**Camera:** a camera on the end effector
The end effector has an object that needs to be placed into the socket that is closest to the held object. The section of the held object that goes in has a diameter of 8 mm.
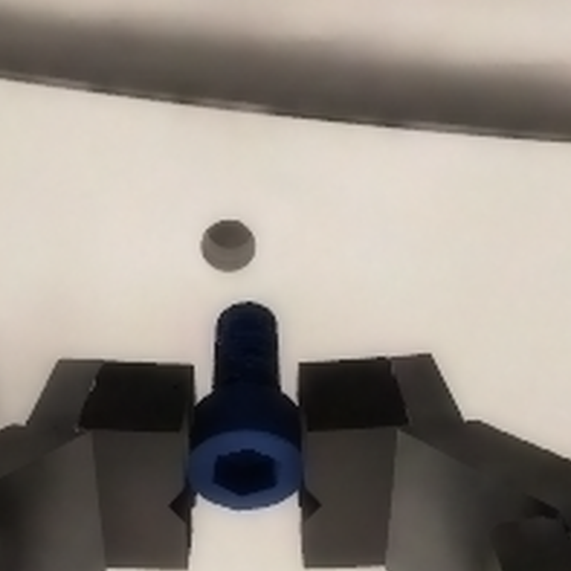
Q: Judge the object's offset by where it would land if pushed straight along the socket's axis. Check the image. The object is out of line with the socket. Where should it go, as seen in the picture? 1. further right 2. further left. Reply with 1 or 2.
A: 2
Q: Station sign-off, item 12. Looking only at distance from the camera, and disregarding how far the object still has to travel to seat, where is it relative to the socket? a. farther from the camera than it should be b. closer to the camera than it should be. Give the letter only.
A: a
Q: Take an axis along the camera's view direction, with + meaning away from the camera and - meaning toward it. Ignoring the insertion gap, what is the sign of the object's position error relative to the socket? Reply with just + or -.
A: +
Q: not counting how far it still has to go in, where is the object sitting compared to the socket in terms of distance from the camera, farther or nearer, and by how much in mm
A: farther, 3 mm
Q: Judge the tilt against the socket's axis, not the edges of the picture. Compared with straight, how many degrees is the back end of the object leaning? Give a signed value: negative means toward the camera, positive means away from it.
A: +13°
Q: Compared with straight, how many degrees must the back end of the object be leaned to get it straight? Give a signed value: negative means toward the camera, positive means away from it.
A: -13°
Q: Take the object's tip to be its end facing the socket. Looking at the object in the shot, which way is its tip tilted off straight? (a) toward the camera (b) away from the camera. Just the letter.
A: a
